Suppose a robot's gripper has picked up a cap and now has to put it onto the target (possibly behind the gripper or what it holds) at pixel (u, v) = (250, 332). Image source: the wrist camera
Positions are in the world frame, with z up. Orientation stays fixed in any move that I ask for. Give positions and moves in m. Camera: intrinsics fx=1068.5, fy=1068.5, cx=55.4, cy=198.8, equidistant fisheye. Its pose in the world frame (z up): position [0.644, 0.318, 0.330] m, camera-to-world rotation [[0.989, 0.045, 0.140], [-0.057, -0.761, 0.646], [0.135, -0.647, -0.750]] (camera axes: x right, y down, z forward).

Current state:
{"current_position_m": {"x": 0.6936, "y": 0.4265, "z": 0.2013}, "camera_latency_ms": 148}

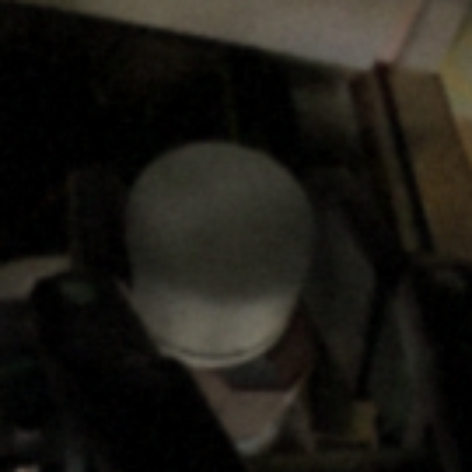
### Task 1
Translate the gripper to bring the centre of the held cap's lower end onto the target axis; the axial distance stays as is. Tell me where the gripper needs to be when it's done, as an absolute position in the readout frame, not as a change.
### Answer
{"x": 0.7040, "y": 0.4233, "z": 0.2013}
